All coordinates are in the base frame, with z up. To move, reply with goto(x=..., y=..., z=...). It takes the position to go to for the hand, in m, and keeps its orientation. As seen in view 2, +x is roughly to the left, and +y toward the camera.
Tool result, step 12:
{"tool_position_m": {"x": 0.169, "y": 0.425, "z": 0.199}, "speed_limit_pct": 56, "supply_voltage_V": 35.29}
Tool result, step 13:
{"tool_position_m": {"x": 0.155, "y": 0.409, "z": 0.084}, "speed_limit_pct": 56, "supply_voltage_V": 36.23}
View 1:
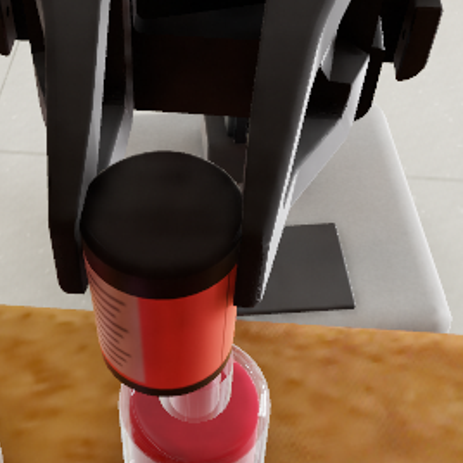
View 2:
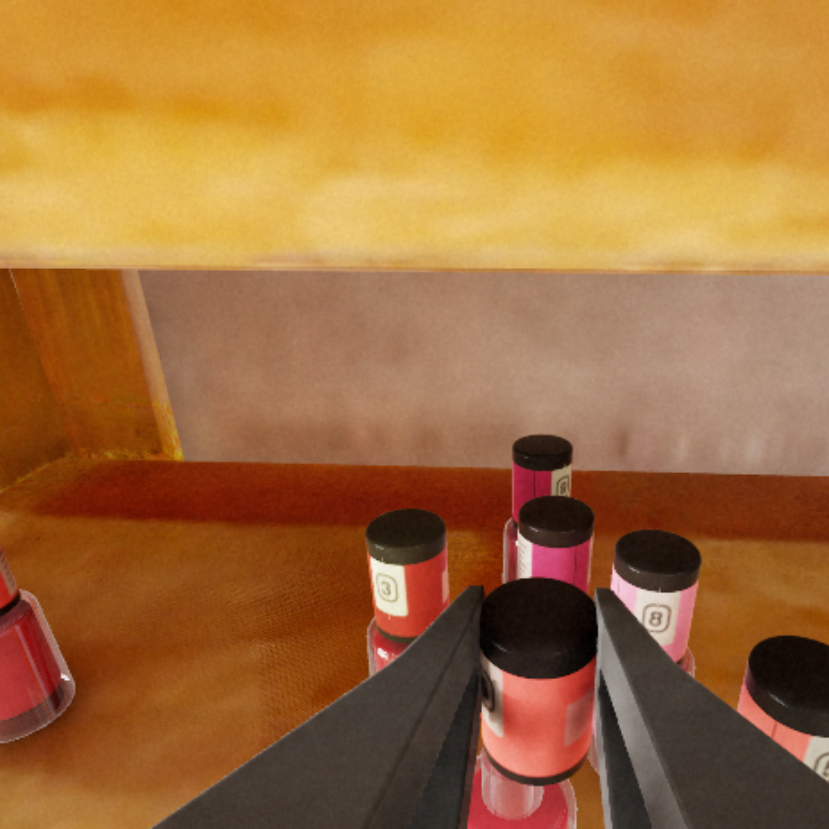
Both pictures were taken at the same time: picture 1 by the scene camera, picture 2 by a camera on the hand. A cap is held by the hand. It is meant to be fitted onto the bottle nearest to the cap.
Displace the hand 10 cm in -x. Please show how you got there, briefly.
Now at {"x": 0.155, "y": 0.409, "z": 0.084}
Move by {"x": -0.100, "y": 0.000, "z": 0.000}
x: 0.155 - 0.100 = 0.055
y: 0.409 + 0.000 = 0.409
z: 0.084 + 0.000 = 0.084
Final answer: goto(x=0.055, y=0.409, z=0.084)
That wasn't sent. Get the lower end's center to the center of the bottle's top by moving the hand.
goto(x=0.160, y=0.409, z=0.079)
